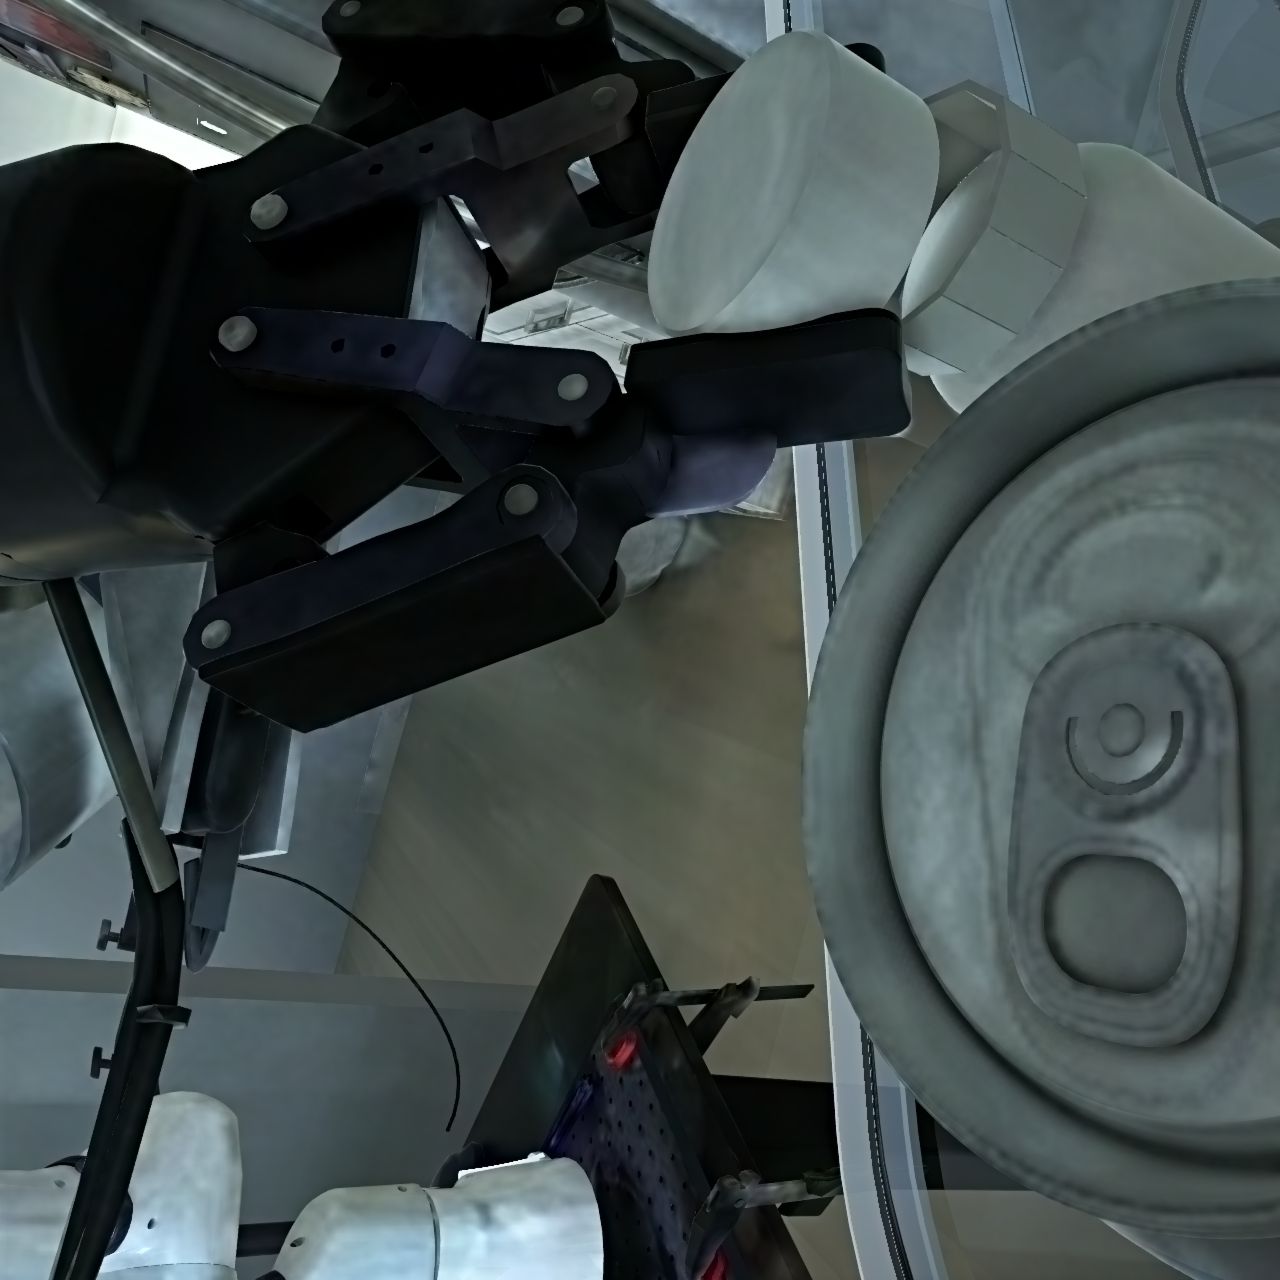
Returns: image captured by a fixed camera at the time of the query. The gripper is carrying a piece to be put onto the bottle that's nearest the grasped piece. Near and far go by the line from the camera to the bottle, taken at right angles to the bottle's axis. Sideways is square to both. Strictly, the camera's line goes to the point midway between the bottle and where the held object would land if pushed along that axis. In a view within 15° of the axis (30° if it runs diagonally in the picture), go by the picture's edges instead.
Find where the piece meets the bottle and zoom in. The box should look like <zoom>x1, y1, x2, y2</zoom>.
<zoom>630, 30, 1280, 680</zoom>
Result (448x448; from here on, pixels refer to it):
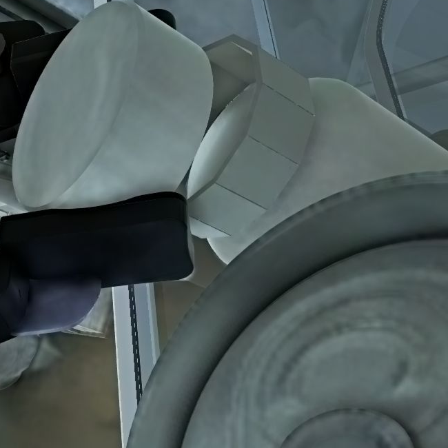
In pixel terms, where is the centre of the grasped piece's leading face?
[136, 146]
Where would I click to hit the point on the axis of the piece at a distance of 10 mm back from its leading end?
[100, 126]
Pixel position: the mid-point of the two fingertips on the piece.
[192, 138]
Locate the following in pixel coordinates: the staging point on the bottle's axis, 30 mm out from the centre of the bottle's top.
[74, 62]
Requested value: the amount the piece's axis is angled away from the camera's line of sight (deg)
60
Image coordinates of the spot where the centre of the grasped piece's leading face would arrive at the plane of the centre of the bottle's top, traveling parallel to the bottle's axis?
[160, 158]
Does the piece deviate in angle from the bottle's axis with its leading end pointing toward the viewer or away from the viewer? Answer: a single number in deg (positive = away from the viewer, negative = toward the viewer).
1
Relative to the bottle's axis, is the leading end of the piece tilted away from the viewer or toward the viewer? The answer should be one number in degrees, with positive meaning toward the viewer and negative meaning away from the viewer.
-1
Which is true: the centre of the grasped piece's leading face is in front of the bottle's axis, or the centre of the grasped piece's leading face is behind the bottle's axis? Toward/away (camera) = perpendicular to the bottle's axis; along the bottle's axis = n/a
Behind
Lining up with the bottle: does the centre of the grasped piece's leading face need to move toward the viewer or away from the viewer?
Toward
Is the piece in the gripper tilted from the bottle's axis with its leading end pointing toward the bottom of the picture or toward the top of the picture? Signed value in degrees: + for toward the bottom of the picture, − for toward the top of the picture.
1
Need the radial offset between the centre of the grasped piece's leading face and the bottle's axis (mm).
9.3
